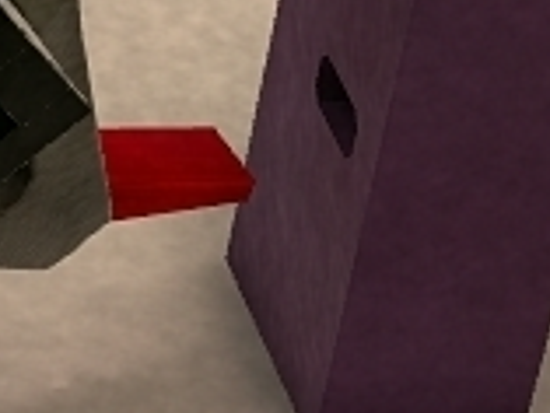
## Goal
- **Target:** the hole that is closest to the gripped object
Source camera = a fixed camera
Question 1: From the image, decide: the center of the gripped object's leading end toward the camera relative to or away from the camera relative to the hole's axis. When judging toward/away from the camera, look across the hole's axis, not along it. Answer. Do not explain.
Away
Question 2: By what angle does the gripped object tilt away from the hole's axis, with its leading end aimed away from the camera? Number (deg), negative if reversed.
+16
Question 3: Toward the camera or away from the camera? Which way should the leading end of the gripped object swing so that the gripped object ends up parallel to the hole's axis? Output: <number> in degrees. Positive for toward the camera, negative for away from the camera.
+16
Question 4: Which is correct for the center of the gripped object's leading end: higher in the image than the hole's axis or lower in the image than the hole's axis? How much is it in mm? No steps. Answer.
Lower, 6 mm
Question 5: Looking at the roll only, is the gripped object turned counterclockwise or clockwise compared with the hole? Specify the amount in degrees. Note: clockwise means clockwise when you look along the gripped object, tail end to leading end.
Counterclockwise, 2°
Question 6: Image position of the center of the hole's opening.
[336, 106]
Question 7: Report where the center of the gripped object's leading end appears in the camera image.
[235, 164]
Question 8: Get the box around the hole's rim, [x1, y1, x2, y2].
[315, 55, 357, 158]
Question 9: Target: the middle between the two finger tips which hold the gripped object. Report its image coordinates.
[28, 171]
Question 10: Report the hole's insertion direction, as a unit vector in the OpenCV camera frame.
[0.94, -0.08, 0.34]
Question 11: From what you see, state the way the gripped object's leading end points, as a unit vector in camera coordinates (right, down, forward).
[0.82, -0.03, 0.58]
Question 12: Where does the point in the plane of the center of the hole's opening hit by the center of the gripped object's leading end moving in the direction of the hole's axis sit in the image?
[328, 154]
